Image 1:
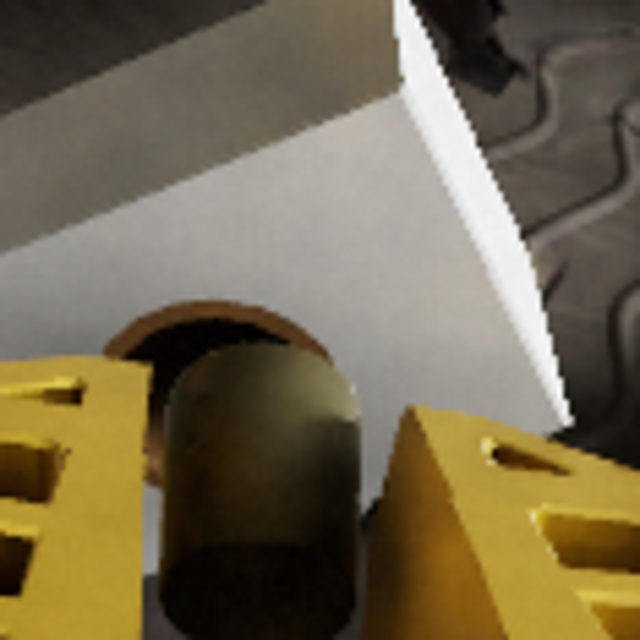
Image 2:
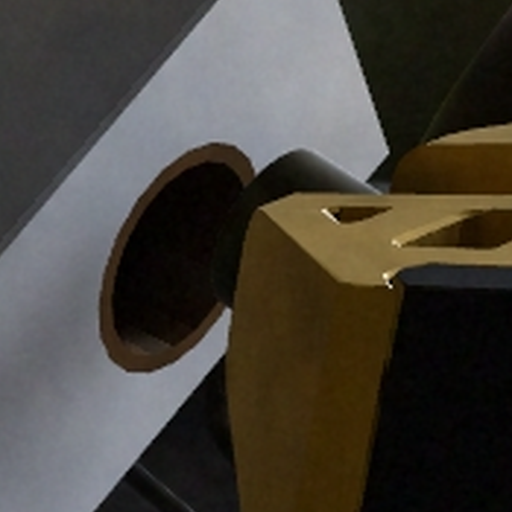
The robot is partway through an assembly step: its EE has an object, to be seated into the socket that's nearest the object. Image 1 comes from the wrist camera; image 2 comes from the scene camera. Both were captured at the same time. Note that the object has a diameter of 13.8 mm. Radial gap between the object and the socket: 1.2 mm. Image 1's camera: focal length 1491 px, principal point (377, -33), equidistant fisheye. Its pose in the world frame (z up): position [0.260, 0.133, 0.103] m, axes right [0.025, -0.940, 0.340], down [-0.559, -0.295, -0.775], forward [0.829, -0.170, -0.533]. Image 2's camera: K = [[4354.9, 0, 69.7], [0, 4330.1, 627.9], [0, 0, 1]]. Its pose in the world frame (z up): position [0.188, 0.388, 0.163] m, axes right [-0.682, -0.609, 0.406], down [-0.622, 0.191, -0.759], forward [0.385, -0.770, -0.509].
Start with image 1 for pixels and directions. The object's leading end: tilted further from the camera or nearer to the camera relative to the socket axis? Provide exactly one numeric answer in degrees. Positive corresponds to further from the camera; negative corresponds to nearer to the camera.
-5.4
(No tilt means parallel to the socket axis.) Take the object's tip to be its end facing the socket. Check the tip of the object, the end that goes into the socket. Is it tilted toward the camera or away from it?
Toward the camera
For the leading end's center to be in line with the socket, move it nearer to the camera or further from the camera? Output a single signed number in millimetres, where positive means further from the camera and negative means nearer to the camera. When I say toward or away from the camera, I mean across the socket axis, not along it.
3.9
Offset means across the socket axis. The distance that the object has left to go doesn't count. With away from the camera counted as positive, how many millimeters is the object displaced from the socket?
-3.9 mm
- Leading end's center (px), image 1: (263, 412)
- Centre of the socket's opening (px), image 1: (217, 406)
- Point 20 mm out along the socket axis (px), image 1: (203, 589)
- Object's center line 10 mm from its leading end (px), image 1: (260, 513)
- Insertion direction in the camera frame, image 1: [-0.04, -0.35, 0.94]
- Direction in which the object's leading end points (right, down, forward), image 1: [-0.04, -0.44, 0.90]
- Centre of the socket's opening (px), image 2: (180, 259)
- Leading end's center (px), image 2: (266, 226)
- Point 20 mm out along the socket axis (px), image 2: (382, 358)
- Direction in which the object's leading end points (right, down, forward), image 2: [-0.74, -0.49, 0.45]
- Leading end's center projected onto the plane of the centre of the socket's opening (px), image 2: (212, 200)
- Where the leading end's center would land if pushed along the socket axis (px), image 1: (265, 368)
